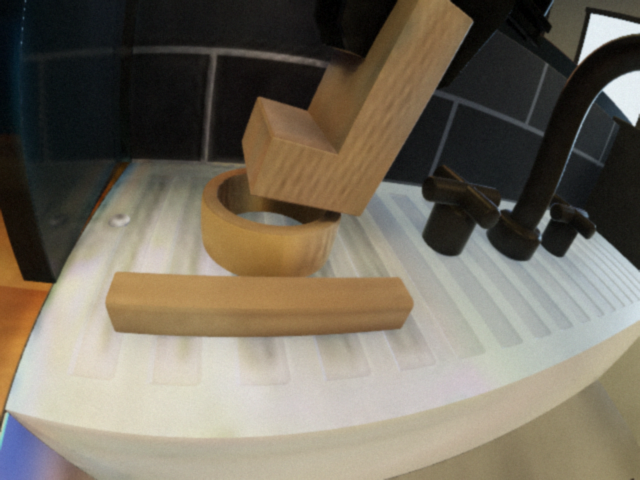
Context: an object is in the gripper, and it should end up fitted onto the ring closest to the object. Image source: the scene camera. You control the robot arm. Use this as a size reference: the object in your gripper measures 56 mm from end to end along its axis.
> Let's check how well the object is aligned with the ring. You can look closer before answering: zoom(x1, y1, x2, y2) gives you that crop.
zoom(120, 0, 420, 300)
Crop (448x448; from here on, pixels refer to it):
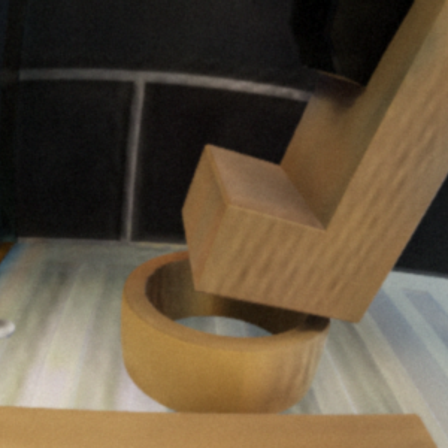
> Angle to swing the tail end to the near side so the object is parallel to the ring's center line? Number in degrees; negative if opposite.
-3
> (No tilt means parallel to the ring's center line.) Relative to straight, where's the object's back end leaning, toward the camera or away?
It's leaning toward the camera.
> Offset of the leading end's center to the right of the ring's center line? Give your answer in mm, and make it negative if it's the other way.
5.6
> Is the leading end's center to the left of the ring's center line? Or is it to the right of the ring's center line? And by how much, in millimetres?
right, 5.6 mm
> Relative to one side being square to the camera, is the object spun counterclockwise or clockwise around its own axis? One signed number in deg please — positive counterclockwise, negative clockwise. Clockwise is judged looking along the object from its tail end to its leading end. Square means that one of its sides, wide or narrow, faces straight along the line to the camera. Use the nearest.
24
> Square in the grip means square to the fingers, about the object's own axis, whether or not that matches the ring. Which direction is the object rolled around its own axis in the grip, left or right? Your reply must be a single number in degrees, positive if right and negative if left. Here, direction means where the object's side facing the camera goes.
0
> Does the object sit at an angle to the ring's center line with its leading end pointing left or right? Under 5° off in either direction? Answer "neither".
left
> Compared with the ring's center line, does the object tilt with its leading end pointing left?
yes
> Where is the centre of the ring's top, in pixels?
(228, 292)
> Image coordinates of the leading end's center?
(264, 264)
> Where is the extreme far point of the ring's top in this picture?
(237, 253)
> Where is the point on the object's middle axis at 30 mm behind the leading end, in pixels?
(335, 112)
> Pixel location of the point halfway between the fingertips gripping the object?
(364, 99)
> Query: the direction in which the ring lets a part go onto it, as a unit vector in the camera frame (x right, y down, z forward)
[-0.20, 0.81, 0.55]
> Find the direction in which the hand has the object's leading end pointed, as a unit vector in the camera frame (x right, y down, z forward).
[-0.40, 0.73, 0.55]
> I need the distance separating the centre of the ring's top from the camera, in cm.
9.0 cm
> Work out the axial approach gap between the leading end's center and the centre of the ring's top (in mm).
7.2 mm
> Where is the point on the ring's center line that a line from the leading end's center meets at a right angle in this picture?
(234, 257)
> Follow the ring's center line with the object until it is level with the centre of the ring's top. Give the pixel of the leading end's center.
(257, 298)
